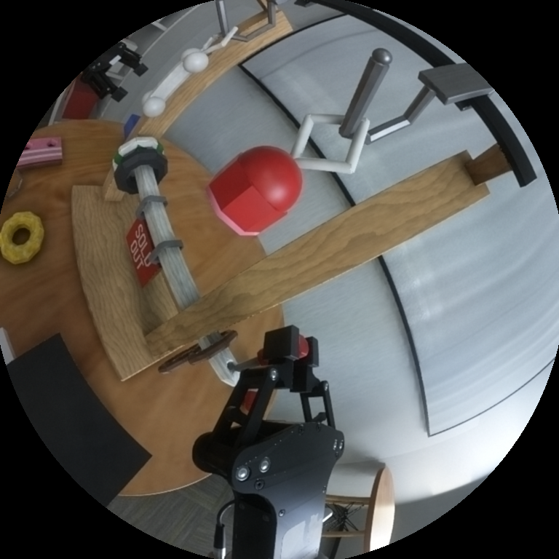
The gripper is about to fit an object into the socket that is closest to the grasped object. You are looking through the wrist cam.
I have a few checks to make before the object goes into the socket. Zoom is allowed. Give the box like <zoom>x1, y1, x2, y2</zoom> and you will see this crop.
<zoom>180, 310, 280, 410</zoom>
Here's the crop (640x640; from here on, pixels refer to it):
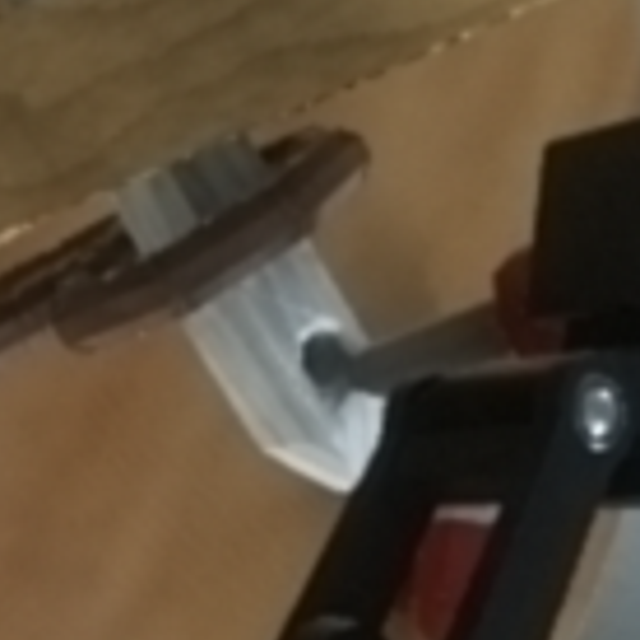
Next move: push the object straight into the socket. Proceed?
No. Swing the object's tail end 5° down in the image, pivoting on its leading end. Shift the object 3 mm up in the image and 2 mm farther from the camera. Then push it straight in.
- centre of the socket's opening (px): [331, 357]
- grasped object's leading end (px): [353, 381]
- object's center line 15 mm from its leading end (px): [448, 347]
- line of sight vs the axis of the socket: 43°
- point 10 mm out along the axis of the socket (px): [392, 343]
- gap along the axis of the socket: 5 mm
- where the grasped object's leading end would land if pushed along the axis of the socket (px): [325, 386]
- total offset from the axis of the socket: 4 mm
